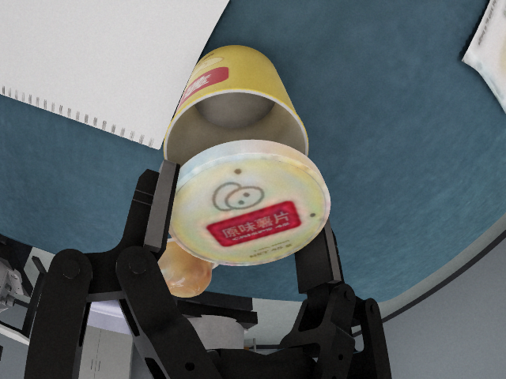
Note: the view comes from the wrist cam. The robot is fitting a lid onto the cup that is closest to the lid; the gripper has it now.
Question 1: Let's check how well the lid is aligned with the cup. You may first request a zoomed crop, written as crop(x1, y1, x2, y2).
crop(100, 0, 380, 280)
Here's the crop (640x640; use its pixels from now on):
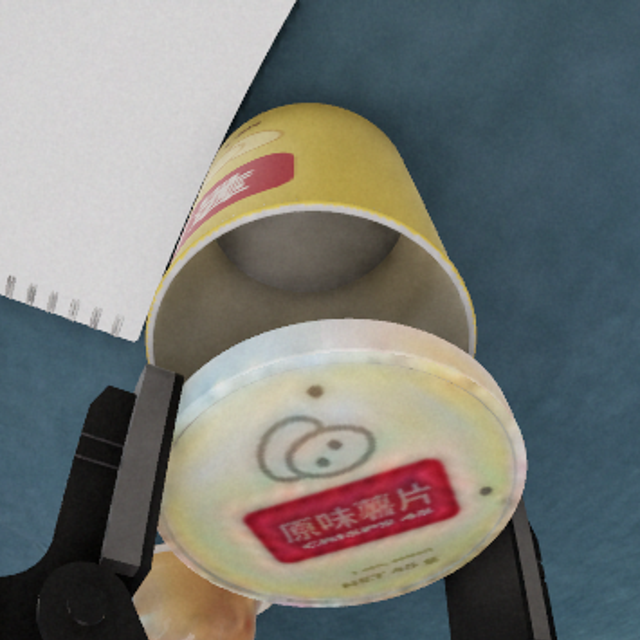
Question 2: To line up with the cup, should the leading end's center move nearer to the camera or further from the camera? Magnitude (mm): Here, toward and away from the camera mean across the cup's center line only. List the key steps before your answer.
Leading end at [336, 475], cup at [311, 359]
Gap along the axis ≈ 18.1 mm
Pushed straight on, it lands at [332, 412]
Its miss has a component of 53.8 px further from the camera
Scale that way ≈ 3.71 px/mm
Offset = 53.8 / 3.71 = 14.5 mm
=> nearer, 14.5 mm
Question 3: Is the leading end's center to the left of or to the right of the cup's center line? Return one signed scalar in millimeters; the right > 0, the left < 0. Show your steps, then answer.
Leading end at [336, 475], cup at [311, 359]
Gap along the axis ≈ 18.1 mm
Pushed straight on, it lands at [332, 412]
Its miss has a component of 18.2 px to the right
Scale that way ≈ 4.82 px/mm
Offset = 18.2 / 4.82 = 3.8 mm
=> 3.8
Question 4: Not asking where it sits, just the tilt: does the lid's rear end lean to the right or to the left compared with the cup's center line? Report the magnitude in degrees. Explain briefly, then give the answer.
Leading end at [336, 475]
10 mm back along its center line: [341, 514]
If it were straight, that would be at [339, 515]
The difference has a component of 1.8 px to the right
At about 5.47 px/mm, that's 1.8 / 5.47 = 0.3 mm
Its rear end leans asin(0.3 / 10) = 2° that way, so its leading end points to the left
=> right, 2 degrees
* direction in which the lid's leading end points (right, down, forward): [-0.10, -0.68, 0.73]
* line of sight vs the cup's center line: 37 degrees
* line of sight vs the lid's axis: 47 degrees
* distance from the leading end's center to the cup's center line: 15.0 mm
